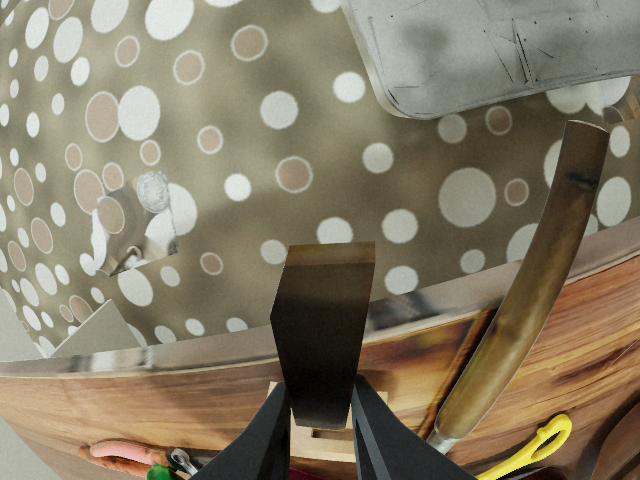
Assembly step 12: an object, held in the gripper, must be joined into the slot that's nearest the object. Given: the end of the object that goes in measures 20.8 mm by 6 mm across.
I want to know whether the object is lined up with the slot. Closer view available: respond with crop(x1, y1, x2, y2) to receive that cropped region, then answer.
crop(230, 280, 430, 480)
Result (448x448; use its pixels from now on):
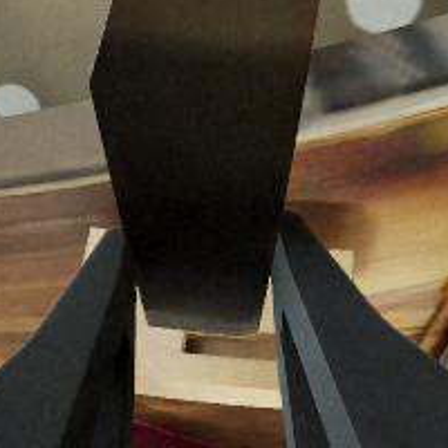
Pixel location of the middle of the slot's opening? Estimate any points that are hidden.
(229, 343)
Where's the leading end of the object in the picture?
(204, 318)
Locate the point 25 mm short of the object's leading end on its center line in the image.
(203, 271)
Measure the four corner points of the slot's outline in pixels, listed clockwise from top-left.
(184, 324), (277, 333), (275, 361), (180, 352)
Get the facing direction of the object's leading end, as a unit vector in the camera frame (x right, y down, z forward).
[0.01, 0.77, 0.64]
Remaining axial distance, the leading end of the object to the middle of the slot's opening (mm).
34 mm
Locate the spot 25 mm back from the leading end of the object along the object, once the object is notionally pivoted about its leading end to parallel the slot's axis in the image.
(199, 270)
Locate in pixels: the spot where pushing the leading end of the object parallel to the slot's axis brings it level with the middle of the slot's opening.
(208, 364)
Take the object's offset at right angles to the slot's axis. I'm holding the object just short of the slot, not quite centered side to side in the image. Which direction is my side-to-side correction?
Rightward.
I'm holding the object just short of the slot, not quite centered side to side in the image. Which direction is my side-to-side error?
Leftward.
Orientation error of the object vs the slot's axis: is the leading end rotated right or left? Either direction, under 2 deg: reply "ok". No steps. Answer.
ok
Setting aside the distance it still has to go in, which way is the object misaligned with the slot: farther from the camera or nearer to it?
Nearer
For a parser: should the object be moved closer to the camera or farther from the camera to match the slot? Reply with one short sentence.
It should be moved farther from the camera.
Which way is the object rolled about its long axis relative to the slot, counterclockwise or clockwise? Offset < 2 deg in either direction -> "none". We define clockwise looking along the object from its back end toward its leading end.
none
